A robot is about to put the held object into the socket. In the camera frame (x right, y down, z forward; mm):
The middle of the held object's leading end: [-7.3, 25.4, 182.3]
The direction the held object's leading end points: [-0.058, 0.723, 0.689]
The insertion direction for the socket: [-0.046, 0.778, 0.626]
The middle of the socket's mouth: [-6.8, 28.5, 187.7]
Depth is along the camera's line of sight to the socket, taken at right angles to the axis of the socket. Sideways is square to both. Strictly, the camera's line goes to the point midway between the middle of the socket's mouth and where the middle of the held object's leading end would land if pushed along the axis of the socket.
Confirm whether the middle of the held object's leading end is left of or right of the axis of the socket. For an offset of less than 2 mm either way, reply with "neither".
neither
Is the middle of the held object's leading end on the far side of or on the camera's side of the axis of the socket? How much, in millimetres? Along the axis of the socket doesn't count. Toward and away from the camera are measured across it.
Camera's side, 2.2 mm
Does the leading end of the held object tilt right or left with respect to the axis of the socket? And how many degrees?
Left, 1°
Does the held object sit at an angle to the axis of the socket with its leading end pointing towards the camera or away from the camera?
Away
